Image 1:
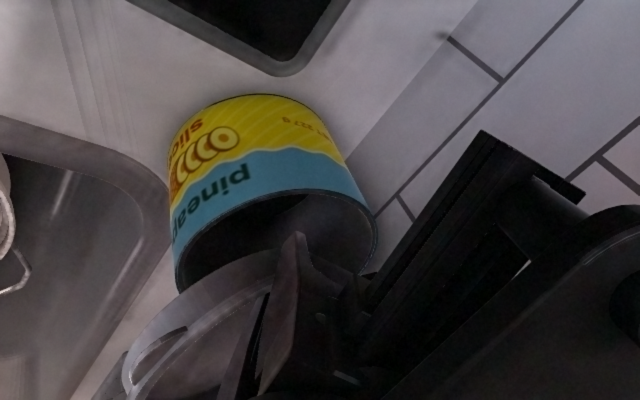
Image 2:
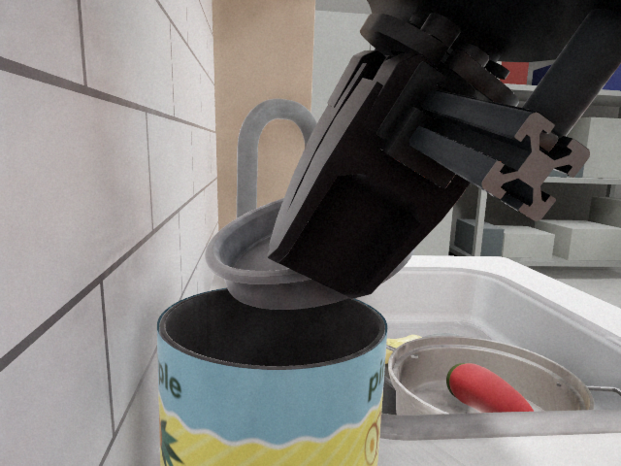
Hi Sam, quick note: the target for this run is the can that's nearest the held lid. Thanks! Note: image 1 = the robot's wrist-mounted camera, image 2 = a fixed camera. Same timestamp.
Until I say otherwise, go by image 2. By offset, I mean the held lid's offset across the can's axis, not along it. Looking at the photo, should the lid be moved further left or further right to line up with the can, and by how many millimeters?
Further left, 12.8 mm

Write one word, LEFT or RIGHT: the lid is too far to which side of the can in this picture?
RIGHT

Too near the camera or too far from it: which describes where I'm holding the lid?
Too far from it.

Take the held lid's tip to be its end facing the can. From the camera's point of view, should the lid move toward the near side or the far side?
Toward the near side.

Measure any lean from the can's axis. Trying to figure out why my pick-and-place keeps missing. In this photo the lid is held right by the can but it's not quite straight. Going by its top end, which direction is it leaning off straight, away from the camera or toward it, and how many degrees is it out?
Toward the camera, 12°

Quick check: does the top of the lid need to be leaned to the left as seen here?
No.

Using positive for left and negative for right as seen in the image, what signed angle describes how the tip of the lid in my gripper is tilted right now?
-16°

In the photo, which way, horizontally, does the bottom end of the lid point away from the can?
Right
